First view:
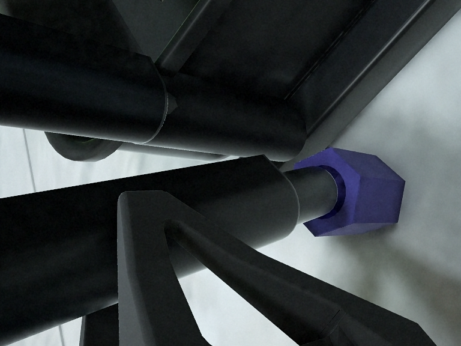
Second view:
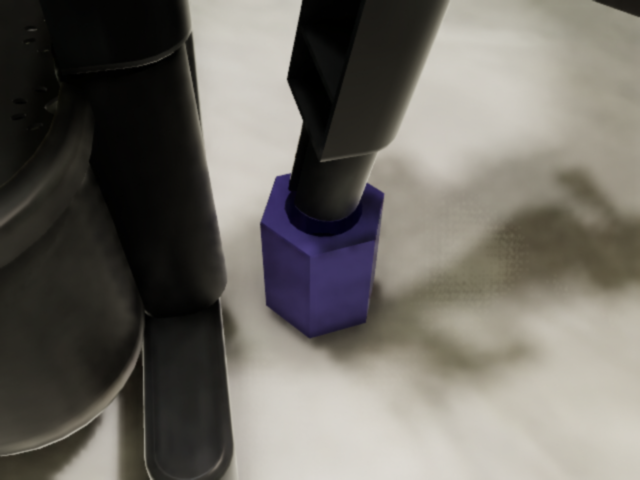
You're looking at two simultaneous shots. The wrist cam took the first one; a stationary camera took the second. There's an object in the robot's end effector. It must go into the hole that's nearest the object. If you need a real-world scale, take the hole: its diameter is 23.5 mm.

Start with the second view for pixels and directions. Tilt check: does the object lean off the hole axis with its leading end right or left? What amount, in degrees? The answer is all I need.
left, 9.8°

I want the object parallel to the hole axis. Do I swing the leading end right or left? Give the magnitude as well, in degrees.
right, 9.8°

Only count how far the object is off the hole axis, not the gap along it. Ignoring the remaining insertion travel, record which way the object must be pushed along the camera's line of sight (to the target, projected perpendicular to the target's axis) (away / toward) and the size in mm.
Toward, 0.7 mm

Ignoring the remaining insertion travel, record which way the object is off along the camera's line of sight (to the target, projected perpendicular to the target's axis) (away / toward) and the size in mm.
Away, 0.7 mm

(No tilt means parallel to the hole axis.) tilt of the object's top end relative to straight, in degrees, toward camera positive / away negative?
+4.9°

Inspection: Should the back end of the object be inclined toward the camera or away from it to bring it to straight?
The back end should be inclined 4.9° away from the camera.
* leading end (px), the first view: [316, 190]
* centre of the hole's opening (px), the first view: [321, 192]
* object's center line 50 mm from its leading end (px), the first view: [241, 212]
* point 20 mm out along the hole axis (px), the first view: [295, 190]
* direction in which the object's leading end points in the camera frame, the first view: [0.66, -0.13, 0.74]
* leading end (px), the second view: [323, 193]
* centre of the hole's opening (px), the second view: [323, 207]
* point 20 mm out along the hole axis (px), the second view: [324, 158]
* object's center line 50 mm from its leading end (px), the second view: [362, 67]
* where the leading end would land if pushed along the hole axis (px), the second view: [323, 205]
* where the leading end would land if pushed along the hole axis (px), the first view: [322, 191]
